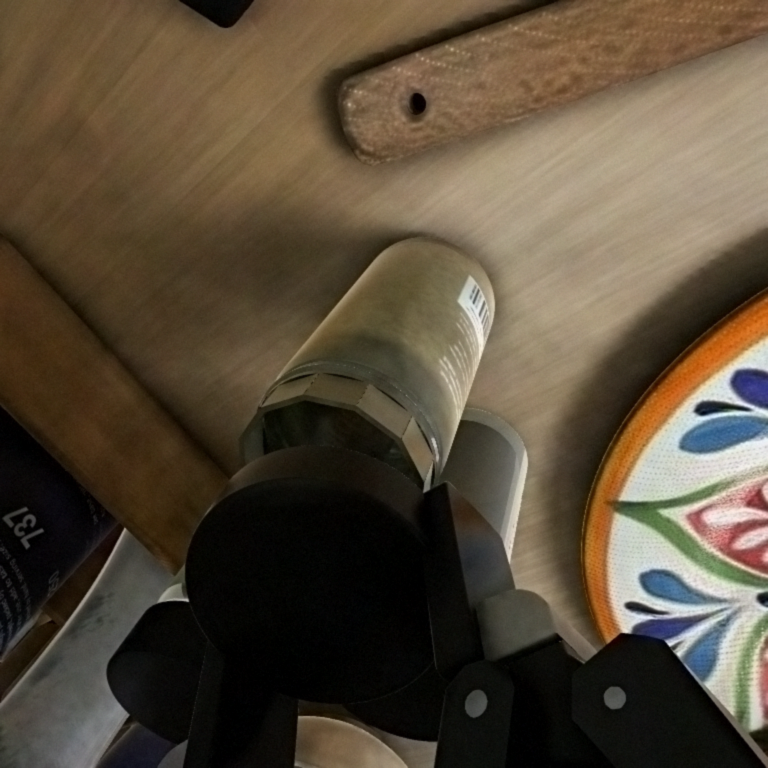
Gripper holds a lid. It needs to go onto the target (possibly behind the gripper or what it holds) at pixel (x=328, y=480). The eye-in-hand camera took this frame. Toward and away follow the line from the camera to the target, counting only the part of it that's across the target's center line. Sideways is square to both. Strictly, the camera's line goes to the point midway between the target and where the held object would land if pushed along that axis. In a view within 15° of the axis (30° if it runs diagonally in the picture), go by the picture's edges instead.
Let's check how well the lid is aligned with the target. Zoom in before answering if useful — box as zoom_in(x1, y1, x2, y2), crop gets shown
zoom_in(150, 240, 600, 690)
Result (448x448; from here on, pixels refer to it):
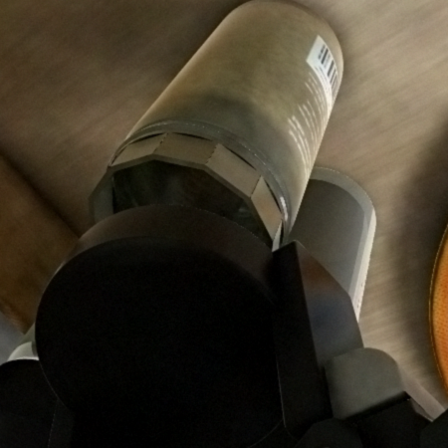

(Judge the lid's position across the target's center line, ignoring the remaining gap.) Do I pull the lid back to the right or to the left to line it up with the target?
left

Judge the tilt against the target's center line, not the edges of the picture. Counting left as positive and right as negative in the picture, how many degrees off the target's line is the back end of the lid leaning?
-3°

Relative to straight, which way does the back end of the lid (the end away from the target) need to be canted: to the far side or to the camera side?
Far side

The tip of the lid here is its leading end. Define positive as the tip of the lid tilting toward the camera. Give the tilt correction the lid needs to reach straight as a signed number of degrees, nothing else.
12

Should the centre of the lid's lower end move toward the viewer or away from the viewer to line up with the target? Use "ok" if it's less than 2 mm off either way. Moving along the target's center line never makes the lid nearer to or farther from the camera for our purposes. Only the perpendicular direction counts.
ok

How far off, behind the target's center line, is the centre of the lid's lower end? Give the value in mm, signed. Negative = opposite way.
0.3
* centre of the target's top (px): x=177, y=239
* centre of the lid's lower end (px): x=178, y=316
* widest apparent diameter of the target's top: 194 px
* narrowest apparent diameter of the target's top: 143 px
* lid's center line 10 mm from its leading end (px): x=166, y=348
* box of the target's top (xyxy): [87, 155, 271, 313]
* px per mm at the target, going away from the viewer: 3.2
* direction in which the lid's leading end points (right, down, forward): [0.15, -0.35, 0.92]
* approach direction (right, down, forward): [0.28, -0.49, 0.82]
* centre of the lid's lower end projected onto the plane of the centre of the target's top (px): x=207, y=257
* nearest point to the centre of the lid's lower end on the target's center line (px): x=144, y=297
